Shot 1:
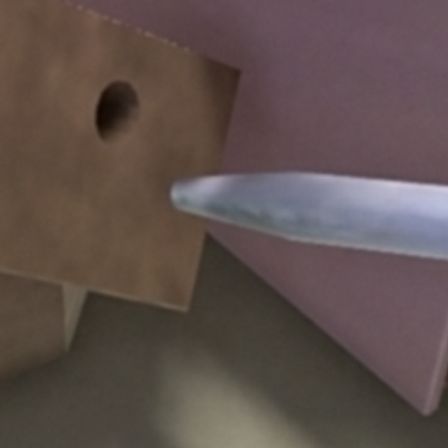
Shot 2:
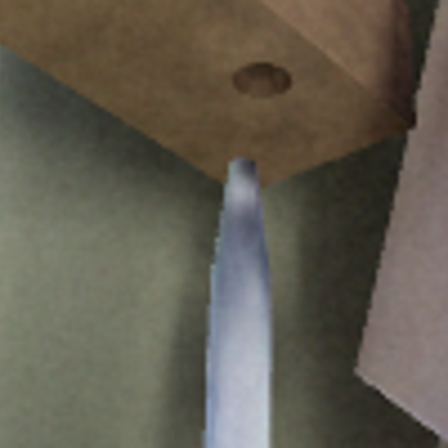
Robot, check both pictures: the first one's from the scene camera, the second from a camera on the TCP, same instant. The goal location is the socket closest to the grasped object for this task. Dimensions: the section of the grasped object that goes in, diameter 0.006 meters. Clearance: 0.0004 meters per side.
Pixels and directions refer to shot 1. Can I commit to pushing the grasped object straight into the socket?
No. Tilt the grasped object's back end 4° toward the bottom of the picture and 4° further from the camera, pivoting on its leading end. Shift the grasped object 7 mm toward the top of the picture and 4 mm nearer to the camera. Then push it straight in.
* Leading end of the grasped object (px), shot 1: (181, 194)
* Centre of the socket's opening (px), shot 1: (117, 113)
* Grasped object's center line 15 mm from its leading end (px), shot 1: (292, 203)
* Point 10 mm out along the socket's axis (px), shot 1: (191, 126)
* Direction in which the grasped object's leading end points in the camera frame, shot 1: [-0.75, -0.17, 0.64]
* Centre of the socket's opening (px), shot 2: (262, 80)
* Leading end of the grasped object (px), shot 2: (243, 166)
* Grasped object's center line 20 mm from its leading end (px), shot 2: (241, 313)
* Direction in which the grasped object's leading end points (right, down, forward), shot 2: [0.00, -0.91, 0.42]
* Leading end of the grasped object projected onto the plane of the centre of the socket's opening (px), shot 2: (244, 119)
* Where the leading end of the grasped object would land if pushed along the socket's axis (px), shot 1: (133, 185)
